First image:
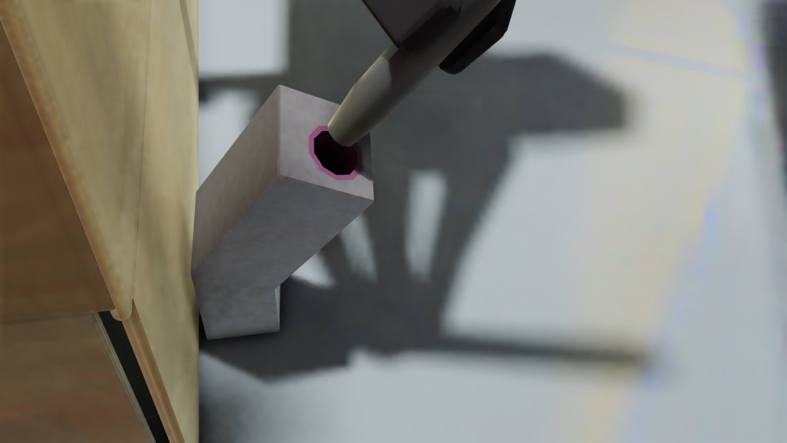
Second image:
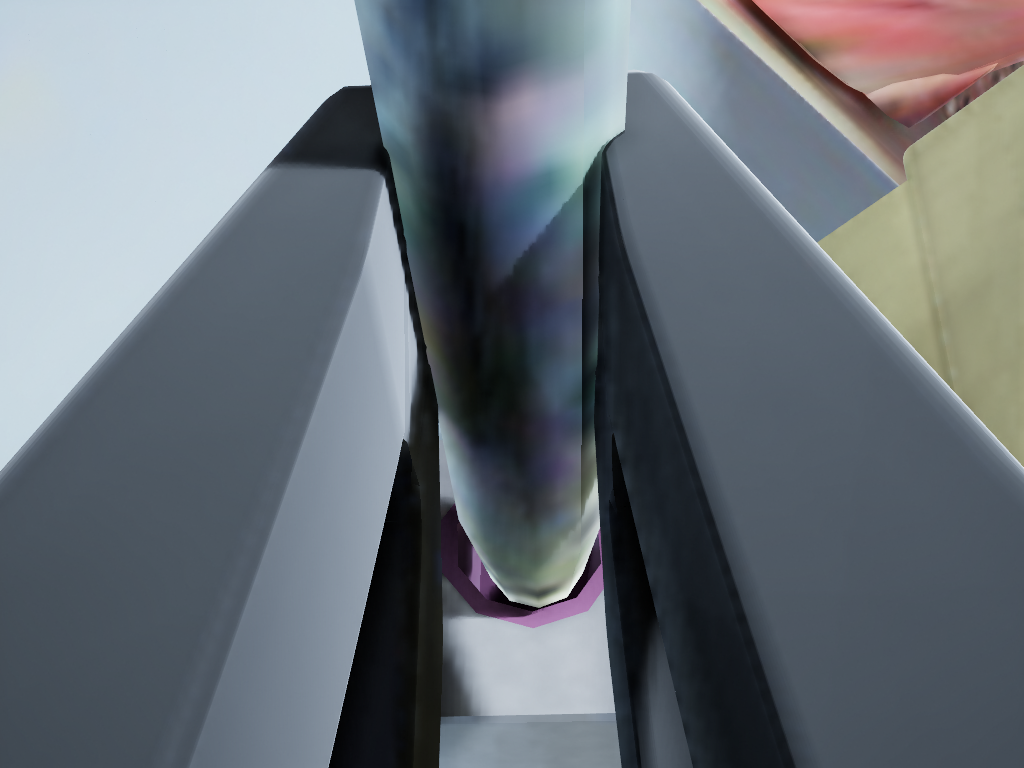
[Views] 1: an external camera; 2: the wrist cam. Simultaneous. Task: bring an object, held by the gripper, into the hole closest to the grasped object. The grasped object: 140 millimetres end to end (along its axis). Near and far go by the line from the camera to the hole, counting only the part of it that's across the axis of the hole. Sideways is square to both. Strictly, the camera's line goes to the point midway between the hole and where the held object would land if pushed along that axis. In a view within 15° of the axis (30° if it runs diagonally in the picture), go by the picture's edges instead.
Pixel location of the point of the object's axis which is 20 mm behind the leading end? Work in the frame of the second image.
(525, 418)
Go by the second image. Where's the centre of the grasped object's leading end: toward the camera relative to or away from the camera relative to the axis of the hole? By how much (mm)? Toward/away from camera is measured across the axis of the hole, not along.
3 mm toward
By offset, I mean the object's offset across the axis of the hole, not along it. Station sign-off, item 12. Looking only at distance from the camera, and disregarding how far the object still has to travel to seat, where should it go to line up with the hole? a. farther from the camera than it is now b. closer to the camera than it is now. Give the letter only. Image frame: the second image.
a
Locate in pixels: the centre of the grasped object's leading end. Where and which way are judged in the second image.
(536, 560)
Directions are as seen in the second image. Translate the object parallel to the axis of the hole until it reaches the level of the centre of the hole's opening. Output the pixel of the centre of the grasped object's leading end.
(534, 579)
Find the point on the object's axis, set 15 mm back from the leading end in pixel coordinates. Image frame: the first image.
(384, 86)
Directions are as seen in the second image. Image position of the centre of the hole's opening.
(528, 542)
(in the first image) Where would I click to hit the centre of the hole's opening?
(335, 152)
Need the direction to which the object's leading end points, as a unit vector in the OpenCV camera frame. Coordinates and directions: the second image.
[0.05, 0.50, 0.86]
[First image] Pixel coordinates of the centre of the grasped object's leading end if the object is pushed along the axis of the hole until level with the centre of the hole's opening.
(334, 140)
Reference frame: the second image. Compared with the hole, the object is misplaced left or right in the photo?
Right
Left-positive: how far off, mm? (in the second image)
-1 mm
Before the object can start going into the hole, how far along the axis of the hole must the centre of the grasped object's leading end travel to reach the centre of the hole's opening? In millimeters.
3 mm
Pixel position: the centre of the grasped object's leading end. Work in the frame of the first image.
(340, 133)
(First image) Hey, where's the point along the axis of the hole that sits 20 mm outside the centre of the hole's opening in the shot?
(389, 97)
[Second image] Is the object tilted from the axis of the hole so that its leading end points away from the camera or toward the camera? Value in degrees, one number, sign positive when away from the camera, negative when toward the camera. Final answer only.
8
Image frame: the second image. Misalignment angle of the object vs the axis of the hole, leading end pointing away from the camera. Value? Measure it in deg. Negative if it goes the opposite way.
8
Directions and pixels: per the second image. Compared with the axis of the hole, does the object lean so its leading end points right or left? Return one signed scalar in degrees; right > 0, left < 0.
4
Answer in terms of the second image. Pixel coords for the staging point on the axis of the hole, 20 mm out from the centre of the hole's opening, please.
(545, 364)
